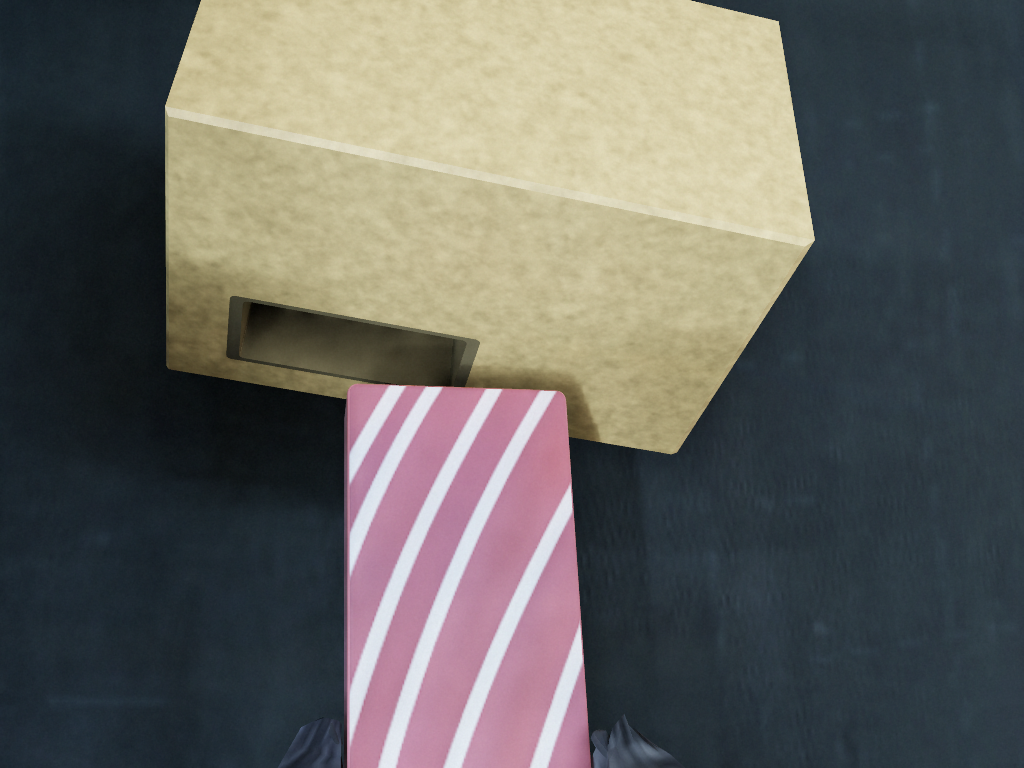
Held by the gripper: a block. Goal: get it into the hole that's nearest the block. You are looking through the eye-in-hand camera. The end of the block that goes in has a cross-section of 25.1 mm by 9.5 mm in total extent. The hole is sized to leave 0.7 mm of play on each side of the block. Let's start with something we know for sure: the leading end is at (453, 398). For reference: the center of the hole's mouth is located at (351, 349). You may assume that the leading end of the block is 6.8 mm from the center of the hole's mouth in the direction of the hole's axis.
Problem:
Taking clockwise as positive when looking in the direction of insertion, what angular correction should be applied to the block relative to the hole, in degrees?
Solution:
4°

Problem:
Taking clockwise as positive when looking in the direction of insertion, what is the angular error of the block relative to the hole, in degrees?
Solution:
-4°

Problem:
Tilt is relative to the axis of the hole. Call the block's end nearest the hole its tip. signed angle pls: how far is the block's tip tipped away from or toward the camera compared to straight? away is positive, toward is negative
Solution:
-13°

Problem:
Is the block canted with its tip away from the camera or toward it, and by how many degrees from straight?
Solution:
Tip toward the camera, 13°

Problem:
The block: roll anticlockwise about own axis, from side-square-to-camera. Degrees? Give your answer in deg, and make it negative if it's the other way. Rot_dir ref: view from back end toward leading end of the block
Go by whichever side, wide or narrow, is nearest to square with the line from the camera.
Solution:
-8

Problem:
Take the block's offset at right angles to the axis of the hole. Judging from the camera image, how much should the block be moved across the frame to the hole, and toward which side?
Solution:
12.7 mm toward the left

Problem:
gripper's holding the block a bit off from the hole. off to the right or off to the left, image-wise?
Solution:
to the right

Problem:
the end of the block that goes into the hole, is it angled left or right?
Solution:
left

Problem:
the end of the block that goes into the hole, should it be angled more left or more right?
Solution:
right

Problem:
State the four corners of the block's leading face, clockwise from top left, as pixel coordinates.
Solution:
(347, 380), (565, 385), (549, 414), (344, 411)

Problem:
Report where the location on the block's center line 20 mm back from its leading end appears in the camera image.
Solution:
(458, 565)

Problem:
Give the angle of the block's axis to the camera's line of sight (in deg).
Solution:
68

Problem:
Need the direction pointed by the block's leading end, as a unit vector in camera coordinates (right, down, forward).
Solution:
[-0.05, -0.92, 0.39]

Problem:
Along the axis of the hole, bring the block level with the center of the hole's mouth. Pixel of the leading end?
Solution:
(457, 353)
